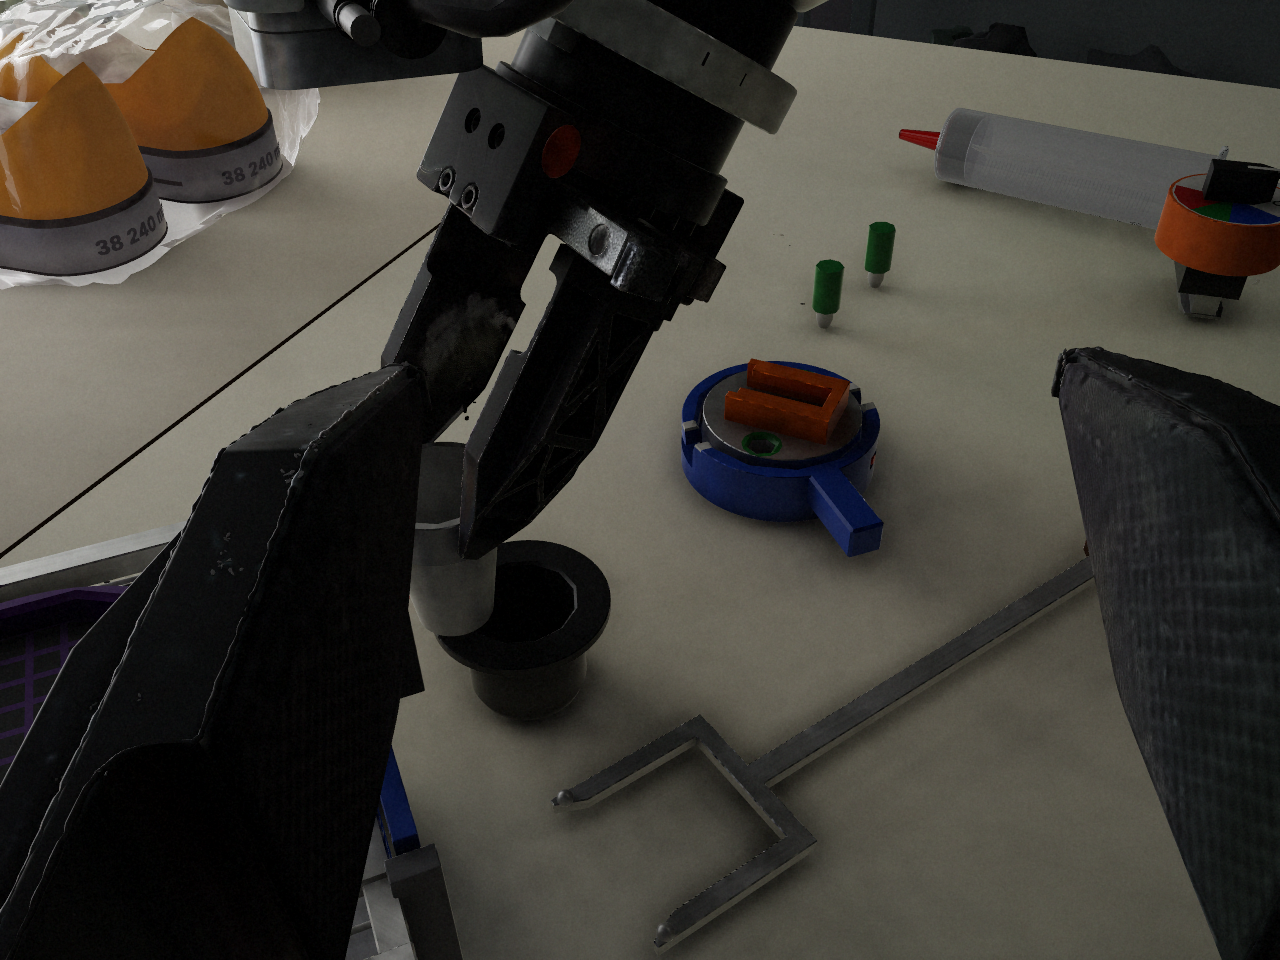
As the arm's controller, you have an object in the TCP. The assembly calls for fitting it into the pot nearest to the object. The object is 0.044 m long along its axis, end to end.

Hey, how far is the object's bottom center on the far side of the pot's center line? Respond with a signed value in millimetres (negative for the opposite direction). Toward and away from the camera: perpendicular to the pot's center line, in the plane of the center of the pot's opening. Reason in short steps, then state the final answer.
Bottom at (456, 608), pot at (520, 600)
Gap along the axis ≈ 7.0 mm
Pushed straight in, it lands at (459, 626)
Its miss has a component of 16.5 px towards the camera
Scale that way ≈ 2.62 px/mm
Offset = 16.5 / 2.62 = 6.3 mm
Answer: -6.3

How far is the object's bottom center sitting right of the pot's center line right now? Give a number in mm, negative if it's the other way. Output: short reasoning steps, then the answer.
Bottom at (456, 608), pot at (520, 600)
Gap along the axis ≈ 7.0 mm
Pushed straight in, it lands at (459, 626)
Its miss has a component of 64.6 px left
Scale that way ≈ 3.69 px/mm
Offset = 64.6 / 3.69 = 17.5 mm
Answer: -17.5
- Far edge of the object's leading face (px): (452, 581)
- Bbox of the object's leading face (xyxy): [417, 581, 494, 637]
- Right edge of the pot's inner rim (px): (575, 591)
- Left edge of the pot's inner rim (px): (465, 609)
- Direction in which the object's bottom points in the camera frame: [0.00, 0.76, 0.65]
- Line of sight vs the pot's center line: 45°
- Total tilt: 1°
